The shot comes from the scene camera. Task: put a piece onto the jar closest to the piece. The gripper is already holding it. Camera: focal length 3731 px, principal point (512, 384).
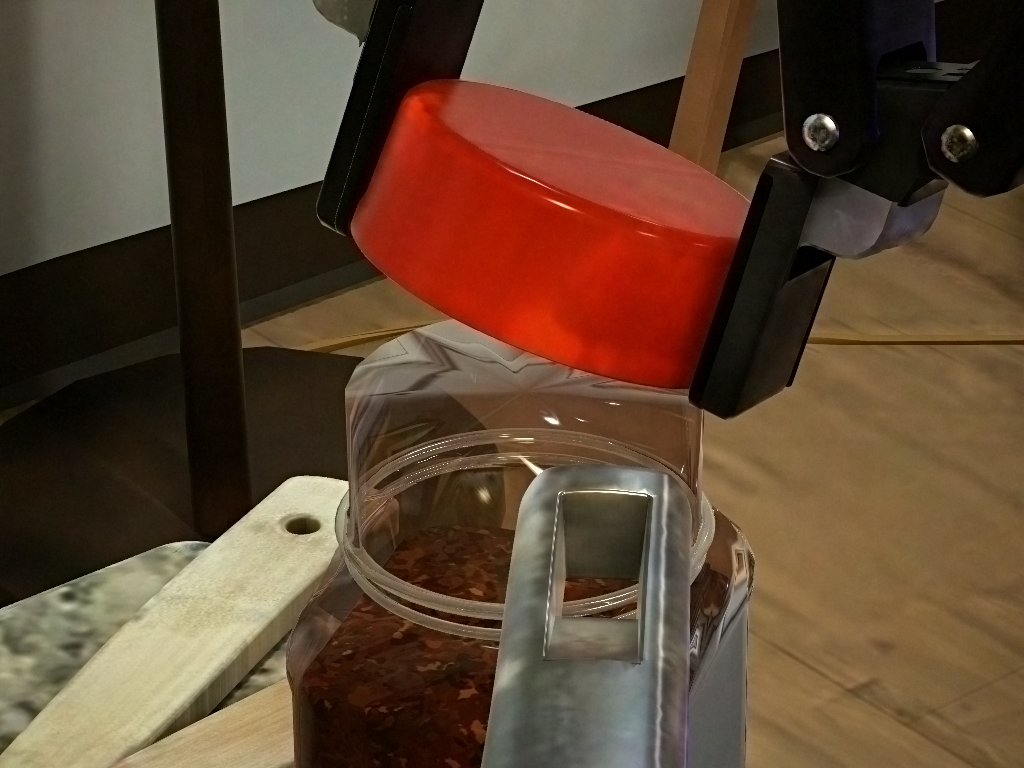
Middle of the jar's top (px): (525, 389)
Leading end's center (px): (537, 300)
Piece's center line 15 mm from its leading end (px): (576, 203)
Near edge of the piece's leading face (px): (551, 365)
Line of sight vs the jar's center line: 62 degrees
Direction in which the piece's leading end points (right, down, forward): [-0.36, 0.89, 0.28]
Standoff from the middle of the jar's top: 11.9 mm
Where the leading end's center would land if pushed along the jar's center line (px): (537, 375)
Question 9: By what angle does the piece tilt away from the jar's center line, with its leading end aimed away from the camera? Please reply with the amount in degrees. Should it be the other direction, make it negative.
-10
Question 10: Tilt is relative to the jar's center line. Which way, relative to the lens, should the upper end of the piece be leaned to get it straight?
Toward the lens
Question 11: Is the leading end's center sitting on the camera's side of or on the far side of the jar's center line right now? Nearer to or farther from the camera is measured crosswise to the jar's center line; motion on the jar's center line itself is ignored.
Far side
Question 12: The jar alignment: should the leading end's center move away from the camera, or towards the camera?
Towards
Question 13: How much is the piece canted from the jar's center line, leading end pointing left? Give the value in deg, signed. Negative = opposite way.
21
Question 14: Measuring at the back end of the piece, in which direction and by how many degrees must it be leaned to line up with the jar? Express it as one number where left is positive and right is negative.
+21°
